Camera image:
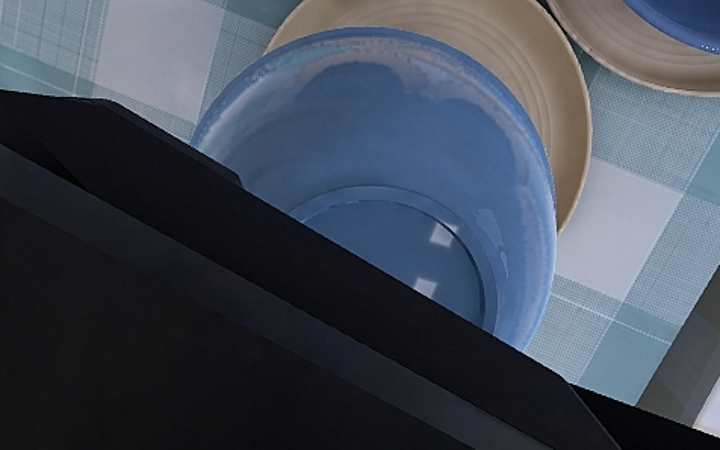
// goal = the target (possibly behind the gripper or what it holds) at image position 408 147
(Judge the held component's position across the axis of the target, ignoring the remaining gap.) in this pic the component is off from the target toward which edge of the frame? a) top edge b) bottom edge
b
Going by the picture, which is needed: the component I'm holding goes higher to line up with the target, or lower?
higher
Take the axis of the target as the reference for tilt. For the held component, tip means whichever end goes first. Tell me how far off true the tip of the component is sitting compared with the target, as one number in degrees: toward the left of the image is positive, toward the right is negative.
11°
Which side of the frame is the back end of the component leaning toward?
Right
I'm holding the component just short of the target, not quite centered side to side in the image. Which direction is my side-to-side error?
Leftward.
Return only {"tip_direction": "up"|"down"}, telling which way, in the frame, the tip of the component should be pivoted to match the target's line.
{"tip_direction": "down"}
